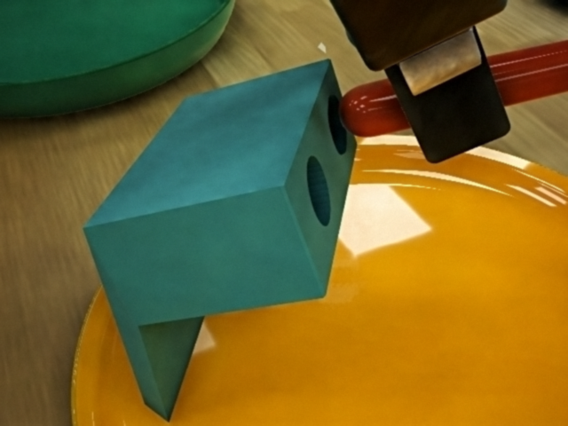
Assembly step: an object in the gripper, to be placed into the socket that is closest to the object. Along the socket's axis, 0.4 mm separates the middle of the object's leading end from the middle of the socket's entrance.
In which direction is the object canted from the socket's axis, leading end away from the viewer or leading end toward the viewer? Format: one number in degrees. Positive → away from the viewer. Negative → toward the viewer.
-13
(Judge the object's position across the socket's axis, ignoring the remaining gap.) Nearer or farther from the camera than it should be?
farther
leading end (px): [339, 116]
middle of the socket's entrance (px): [337, 124]
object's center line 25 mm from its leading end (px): [434, 95]
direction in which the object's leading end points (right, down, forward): [-0.97, 0.21, 0.10]
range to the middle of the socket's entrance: 17.4 cm
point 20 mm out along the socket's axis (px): [414, 106]
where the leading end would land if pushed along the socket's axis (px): [338, 117]
